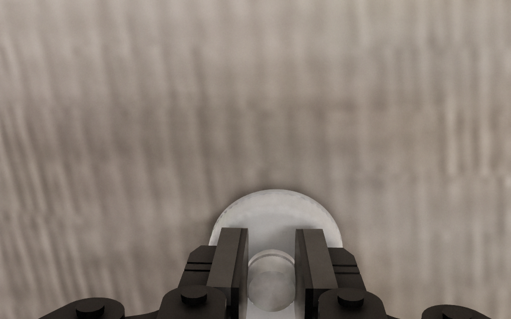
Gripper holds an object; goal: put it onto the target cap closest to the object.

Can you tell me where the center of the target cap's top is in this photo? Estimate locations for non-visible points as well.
[274, 270]
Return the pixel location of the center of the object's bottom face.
[272, 272]
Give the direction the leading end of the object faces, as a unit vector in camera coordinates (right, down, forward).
[0.04, -0.30, 0.95]
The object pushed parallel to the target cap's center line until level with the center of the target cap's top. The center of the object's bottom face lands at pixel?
[272, 270]
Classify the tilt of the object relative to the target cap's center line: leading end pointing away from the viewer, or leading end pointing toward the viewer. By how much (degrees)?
away, 2°
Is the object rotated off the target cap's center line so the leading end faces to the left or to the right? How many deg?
left, 1°
